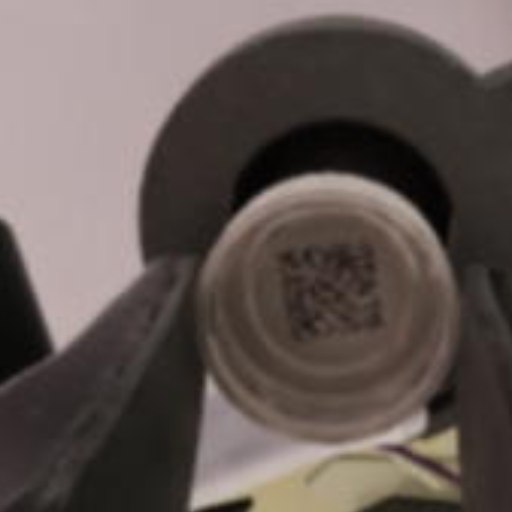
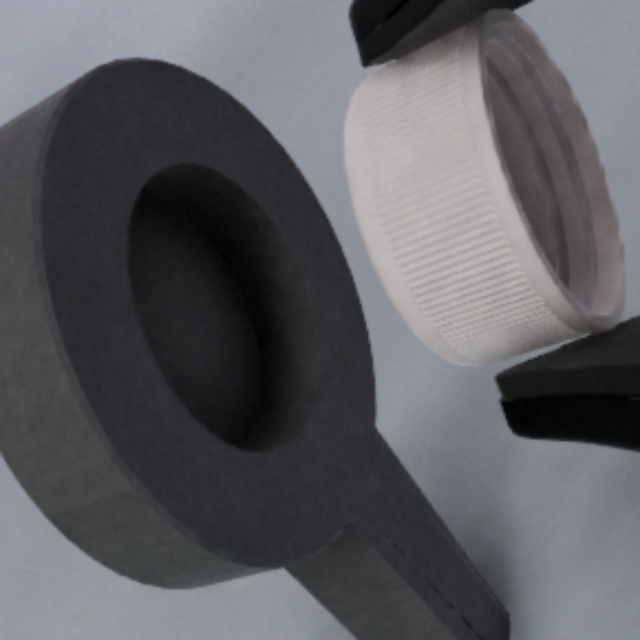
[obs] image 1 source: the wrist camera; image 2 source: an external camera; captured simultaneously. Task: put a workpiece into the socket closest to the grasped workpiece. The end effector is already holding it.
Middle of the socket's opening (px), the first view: (339, 234)
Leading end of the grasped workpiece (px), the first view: (331, 288)
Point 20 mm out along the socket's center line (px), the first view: (335, 279)
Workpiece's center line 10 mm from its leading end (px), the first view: (328, 311)
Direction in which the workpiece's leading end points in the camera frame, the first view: [-0.03, -0.32, 0.95]
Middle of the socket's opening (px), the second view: (230, 306)
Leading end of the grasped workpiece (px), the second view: (418, 225)
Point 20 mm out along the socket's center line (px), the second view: (390, 240)
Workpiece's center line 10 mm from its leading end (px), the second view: (516, 185)
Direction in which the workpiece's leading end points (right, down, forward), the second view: [-0.76, 0.25, 0.60]
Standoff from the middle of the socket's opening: 23.2 mm
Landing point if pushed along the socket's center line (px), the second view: (228, 303)
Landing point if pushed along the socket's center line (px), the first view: (337, 235)
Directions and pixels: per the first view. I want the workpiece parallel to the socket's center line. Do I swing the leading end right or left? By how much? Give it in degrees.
0 deg
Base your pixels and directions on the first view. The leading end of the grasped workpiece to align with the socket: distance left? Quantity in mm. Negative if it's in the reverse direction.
-0.4
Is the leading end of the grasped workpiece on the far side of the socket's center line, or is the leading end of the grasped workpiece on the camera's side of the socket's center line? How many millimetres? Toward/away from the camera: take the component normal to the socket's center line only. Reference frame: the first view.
0.2 mm to the far side
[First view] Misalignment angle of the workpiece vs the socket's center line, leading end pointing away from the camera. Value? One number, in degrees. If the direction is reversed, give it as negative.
3
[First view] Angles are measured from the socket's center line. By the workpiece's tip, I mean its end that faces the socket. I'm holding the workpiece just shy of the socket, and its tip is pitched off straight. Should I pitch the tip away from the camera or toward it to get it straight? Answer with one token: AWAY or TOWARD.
TOWARD
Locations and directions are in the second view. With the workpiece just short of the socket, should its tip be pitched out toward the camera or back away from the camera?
Back away from the camera
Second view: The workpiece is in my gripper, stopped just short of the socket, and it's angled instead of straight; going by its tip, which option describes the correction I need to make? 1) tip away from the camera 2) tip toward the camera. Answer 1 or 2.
1
